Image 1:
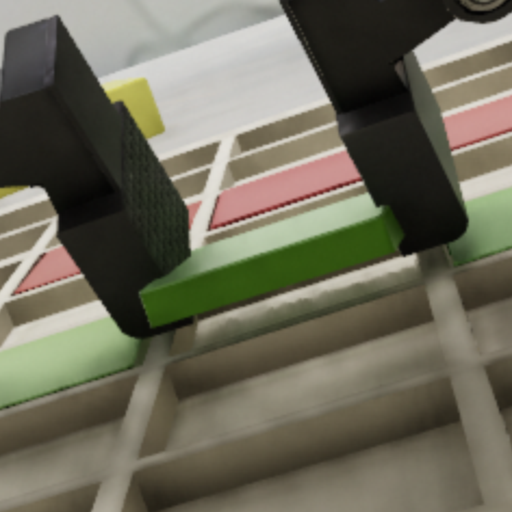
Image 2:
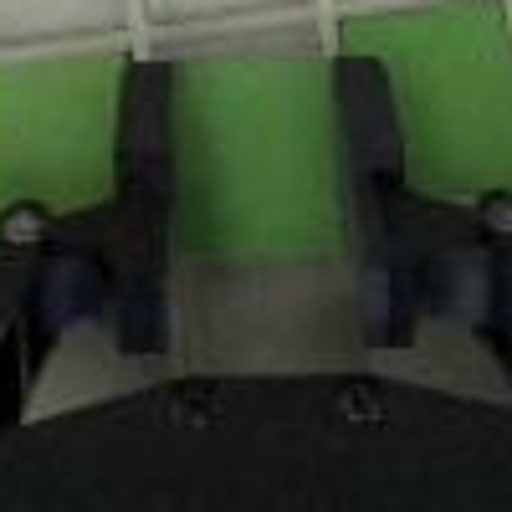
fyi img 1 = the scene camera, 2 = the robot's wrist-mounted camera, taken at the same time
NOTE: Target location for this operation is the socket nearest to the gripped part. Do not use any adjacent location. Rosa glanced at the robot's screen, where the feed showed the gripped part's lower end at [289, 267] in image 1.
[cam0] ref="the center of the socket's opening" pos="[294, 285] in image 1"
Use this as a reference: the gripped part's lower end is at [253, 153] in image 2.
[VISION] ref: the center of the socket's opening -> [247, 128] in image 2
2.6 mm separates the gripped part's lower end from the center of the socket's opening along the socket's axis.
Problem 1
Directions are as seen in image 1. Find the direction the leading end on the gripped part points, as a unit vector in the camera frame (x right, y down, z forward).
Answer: [0.34, 0.94, -0.07]
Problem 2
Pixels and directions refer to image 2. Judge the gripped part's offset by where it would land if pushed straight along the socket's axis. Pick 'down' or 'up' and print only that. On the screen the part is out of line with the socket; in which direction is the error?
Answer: down
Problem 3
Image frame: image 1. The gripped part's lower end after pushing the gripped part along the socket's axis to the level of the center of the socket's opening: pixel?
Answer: [298, 291]
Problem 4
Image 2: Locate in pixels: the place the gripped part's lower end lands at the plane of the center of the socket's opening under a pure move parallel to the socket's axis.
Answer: [252, 149]
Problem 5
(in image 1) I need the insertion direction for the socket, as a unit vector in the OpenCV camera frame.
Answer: [0.35, 0.94, 0.02]
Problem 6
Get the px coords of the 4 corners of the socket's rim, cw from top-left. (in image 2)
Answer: [149, 46], [318, 22], [348, 213], [171, 239]
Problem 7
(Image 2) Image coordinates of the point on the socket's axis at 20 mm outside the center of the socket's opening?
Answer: [254, 156]
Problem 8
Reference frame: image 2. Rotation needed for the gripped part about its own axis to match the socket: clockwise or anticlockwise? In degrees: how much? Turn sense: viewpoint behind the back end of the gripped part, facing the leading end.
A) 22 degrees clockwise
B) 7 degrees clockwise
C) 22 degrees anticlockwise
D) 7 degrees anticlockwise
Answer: D
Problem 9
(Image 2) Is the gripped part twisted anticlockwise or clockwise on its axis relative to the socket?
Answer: Clockwise
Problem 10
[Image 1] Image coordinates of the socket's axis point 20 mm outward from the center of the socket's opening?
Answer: [230, 111]
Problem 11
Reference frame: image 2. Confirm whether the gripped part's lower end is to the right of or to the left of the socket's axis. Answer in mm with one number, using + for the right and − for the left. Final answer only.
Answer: 0.9
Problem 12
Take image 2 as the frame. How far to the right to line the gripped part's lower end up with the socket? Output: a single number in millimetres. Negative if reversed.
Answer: -0.9
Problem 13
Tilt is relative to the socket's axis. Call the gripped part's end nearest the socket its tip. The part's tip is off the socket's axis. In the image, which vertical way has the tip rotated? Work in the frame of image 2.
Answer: Down
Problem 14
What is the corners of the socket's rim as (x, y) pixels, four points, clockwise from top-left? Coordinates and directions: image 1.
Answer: [187, 291], [408, 220], [423, 277], [166, 358]
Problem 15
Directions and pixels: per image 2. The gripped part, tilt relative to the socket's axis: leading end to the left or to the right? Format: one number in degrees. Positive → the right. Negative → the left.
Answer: 1
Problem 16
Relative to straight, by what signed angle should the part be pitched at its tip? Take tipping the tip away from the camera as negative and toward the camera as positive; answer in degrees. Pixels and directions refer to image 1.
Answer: -6°
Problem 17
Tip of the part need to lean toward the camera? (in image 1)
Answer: No
